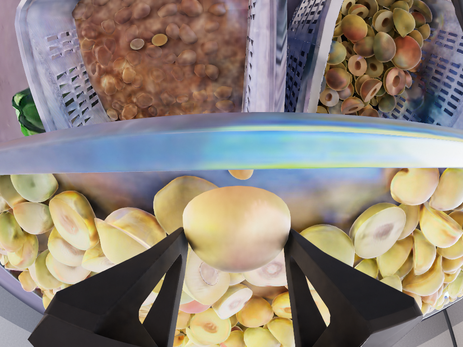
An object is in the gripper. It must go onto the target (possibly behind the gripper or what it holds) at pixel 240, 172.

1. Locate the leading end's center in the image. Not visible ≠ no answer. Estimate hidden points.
[237, 222]
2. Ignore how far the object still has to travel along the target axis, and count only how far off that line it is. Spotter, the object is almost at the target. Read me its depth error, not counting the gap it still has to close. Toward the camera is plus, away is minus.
+3.9 mm
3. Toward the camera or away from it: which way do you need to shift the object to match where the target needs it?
Away
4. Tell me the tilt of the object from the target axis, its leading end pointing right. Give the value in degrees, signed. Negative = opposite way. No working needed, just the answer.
0.0
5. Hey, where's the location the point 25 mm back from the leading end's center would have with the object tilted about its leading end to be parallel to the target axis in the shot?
[237, 264]
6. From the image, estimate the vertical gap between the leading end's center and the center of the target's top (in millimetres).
46.4 mm
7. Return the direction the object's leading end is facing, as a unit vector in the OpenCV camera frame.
[0.02, -0.68, 0.73]
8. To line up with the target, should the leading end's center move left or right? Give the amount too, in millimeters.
Right, 1.9 mm
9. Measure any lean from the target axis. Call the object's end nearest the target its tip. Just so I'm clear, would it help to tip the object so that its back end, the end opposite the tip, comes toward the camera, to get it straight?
Yes
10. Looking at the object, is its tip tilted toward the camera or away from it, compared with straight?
toward
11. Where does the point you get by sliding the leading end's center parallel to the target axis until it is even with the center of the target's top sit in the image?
[237, 168]
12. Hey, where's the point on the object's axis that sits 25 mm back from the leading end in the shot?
[237, 266]
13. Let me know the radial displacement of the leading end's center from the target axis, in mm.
4.3 mm
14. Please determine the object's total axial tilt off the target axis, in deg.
4.8 degrees
